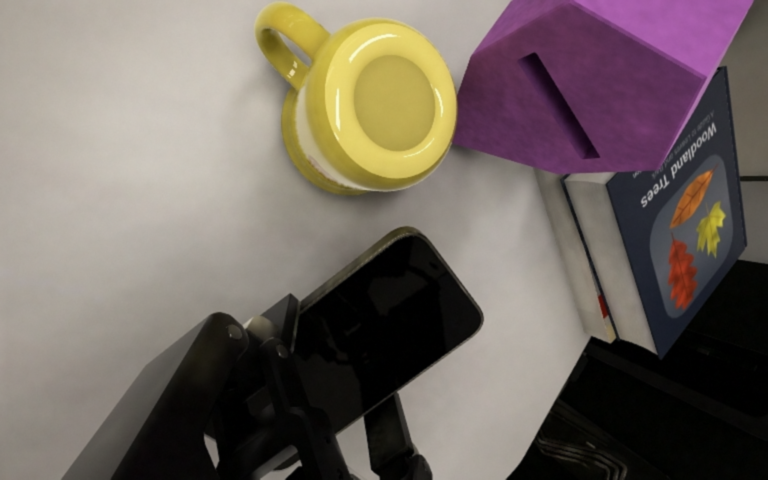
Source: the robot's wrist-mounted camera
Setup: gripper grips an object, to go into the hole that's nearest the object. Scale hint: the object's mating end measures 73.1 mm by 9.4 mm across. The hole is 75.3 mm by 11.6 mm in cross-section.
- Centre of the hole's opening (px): (561, 112)
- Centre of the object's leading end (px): (453, 273)
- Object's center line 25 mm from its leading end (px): (413, 303)
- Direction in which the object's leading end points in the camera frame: [0.79, -0.61, -0.08]
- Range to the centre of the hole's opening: 20.7 cm
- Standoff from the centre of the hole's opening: 107.8 mm
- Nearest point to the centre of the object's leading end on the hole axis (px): (453, 274)
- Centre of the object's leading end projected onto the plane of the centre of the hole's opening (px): (564, 106)

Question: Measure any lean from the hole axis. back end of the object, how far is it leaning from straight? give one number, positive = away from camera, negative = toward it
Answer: +7°

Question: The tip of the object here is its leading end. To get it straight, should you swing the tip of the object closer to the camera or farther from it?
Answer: farther

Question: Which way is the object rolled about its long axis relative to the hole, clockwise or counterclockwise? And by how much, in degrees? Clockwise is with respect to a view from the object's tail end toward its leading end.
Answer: Counterclockwise, 2°

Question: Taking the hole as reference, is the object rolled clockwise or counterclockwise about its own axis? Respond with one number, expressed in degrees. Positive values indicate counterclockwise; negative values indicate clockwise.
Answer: +2

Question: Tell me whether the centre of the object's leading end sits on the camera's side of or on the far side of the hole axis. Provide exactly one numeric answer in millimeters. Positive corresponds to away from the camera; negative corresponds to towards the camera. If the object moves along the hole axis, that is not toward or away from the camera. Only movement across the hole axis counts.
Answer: -4.9

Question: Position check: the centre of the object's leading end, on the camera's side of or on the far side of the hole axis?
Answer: Camera's side
